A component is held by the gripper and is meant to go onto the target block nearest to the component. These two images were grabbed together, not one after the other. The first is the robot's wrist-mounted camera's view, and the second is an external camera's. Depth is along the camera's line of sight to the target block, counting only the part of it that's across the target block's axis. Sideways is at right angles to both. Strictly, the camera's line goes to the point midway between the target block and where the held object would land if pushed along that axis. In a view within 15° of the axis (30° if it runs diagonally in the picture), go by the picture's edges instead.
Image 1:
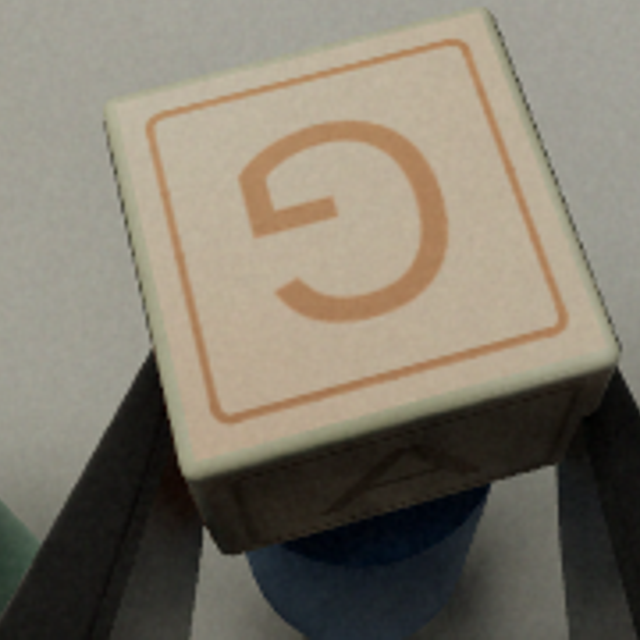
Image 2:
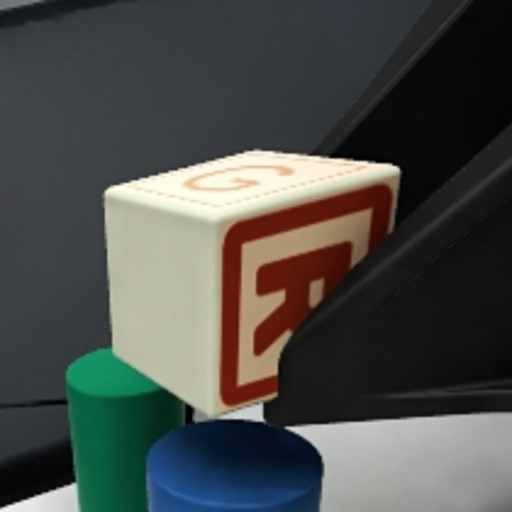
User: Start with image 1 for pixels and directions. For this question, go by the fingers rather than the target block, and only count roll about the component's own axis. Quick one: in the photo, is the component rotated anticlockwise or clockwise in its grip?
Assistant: It's rotated anticlockwise in its grip.
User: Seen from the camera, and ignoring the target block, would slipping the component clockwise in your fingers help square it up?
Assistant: Yes
